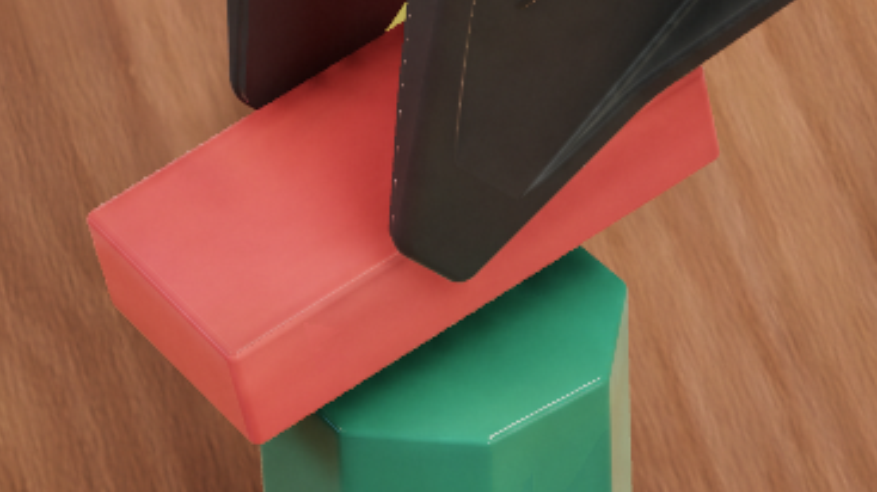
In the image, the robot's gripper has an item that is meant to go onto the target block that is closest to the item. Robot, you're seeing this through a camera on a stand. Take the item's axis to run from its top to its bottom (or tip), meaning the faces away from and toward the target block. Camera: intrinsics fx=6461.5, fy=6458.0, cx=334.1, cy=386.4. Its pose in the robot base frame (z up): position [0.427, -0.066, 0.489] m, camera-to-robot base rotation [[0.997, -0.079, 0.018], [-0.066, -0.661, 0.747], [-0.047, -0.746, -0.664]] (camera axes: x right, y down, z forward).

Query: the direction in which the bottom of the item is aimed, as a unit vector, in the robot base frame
[0.13, 0.08, -0.99]
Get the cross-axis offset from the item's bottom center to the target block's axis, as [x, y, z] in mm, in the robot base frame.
[2.0, -5.9, 0.0]
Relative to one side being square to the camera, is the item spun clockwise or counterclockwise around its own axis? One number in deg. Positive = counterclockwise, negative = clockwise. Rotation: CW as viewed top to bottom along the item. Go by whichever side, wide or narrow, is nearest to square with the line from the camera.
25
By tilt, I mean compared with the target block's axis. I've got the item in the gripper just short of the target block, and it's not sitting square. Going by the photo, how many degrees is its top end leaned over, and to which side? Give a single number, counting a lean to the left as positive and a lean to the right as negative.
7°
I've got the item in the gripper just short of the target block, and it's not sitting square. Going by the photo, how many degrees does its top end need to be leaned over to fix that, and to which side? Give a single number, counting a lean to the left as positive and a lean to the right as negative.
-7°
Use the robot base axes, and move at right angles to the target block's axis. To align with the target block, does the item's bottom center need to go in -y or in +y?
-y
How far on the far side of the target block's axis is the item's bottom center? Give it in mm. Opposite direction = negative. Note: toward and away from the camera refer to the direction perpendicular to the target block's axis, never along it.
5.8
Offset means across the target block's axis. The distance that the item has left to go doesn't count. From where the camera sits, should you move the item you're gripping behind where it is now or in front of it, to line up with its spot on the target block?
In front
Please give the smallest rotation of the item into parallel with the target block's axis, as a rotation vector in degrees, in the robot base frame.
[-5, 8, 0]
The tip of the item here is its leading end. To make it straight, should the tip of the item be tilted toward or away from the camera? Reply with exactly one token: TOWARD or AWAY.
TOWARD
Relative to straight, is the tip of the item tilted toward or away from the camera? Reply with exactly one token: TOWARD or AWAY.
AWAY
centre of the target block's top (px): (441, 316)
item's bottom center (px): (416, 232)
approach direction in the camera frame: [0.05, 0.75, 0.66]
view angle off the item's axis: 45 degrees
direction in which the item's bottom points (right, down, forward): [0.17, 0.67, 0.72]
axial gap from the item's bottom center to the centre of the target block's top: 6.9 mm
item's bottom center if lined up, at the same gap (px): (439, 266)
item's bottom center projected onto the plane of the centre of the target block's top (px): (419, 281)
